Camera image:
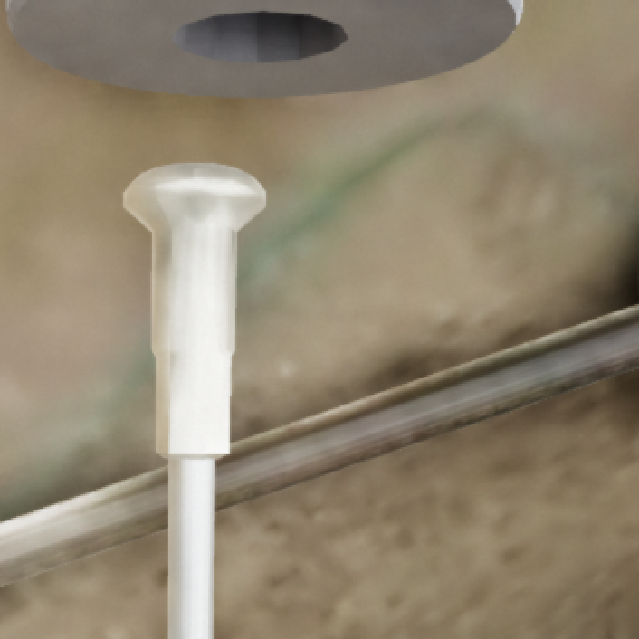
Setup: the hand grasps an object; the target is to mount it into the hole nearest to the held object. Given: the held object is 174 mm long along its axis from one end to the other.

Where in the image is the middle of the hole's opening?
(259, 38)
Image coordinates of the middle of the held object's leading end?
(194, 168)
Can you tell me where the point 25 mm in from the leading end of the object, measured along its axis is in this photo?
(191, 552)
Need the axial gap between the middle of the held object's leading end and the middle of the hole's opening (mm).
6.9 mm
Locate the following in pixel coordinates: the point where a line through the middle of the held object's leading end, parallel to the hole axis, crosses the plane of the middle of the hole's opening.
(196, 53)
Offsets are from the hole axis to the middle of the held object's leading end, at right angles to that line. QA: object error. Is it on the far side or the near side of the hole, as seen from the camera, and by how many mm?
Far side, 3.1 mm
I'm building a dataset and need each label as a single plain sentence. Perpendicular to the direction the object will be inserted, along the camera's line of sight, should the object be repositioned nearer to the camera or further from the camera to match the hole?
It should be repositioned nearer to the camera.
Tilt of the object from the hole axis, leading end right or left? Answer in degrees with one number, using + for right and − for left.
-0.5
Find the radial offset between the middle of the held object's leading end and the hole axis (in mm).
5.0 mm
